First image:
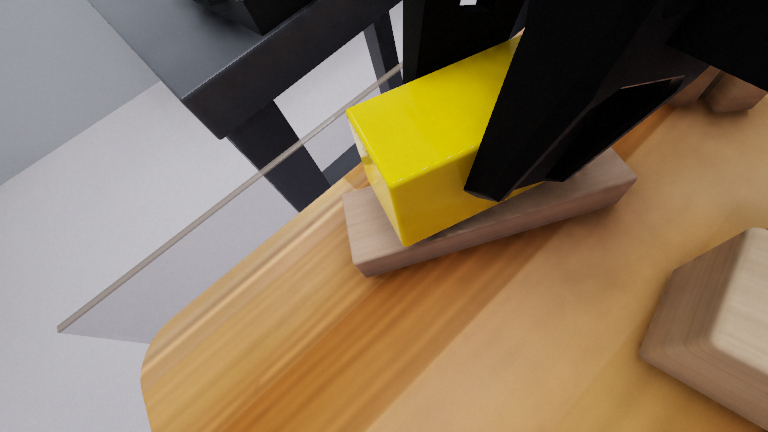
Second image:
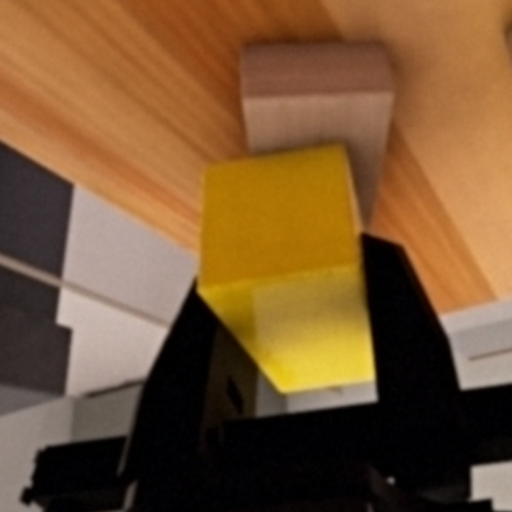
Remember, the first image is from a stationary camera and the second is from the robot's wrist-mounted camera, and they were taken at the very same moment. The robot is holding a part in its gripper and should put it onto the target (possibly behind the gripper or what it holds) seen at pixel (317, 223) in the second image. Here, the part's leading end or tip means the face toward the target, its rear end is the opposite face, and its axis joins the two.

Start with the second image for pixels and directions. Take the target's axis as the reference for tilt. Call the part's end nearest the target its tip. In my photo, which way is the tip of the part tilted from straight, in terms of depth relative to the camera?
Away from the camera
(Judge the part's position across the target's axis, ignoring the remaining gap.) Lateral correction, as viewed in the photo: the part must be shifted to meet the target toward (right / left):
Right
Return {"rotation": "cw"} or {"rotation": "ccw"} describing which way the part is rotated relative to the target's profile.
{"rotation": "ccw"}
